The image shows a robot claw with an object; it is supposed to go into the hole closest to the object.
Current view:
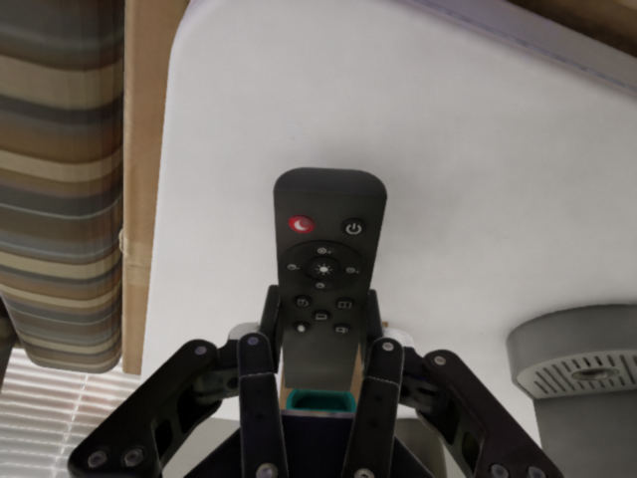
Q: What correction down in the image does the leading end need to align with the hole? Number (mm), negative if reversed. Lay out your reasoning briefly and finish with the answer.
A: Leading end at [317, 379], hole at [321, 397]
Gap along the axis ≈ 34.2 mm
Pushed straight in, it lands at [317, 394]
Its miss has a component of 2.8 px up in the image
Scale that way ≈ 1.59 px/mm
Offset = 2.8 / 1.59 = 1.8 mm
=> 1.8
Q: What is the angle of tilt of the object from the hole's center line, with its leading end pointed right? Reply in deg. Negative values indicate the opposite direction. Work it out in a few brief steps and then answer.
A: Leading end at [317, 379]
50 mm back along its center line: [320, 334]
If it were straight, that would be at [319, 349]
The difference has a component of 1.5 px right
At about 2.02 px/mm, that's 1.5 / 2.02 = 0.7 mm
Its rear end leans asin(0.7 / 50) = 1° that way, so its leading end points left
=> -1
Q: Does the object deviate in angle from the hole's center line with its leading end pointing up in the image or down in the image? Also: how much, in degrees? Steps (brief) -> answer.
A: Leading end at [317, 379]
50 mm back along its center line: [320, 334]
If it were straight, that would be at [319, 349]
The difference has a component of 15.7 px up in the image
At about 1.94 px/mm, that's 15.7 / 1.94 = 8.1 mm
Its rear end leans asin(8.1 / 50) = 9° that way, so its leading end points down in the image
=> 9 deg down
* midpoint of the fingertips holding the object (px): [322, 301]
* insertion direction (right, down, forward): [-0.02, 0.55, 0.83]
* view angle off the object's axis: 25 deg
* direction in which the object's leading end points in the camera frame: [-0.03, 0.68, 0.73]
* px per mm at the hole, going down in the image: 1.6
